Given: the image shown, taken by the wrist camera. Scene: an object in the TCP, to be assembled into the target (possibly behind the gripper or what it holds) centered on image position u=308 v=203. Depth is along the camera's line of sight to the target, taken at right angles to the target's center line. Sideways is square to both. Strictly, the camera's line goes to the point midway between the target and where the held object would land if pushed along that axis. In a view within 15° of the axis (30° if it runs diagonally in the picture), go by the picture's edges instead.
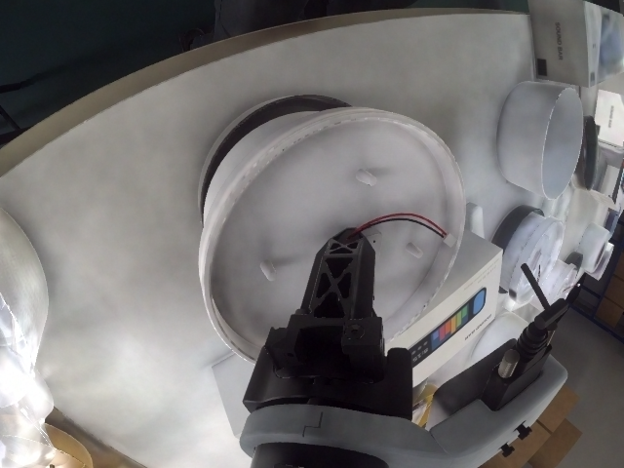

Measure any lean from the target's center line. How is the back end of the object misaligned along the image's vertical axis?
Tilted down

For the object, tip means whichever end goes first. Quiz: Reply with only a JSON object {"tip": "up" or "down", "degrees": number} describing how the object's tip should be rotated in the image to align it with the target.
{"tip": "down", "degrees": 3}

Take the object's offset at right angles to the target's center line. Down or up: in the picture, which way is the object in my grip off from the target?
down

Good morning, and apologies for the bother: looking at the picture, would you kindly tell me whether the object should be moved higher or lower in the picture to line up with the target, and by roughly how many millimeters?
Higher, by 7 mm

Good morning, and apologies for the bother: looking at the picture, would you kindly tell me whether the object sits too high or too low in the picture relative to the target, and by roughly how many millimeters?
Too low, by 7 mm

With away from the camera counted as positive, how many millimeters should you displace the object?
9 mm

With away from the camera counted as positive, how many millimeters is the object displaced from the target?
-9 mm
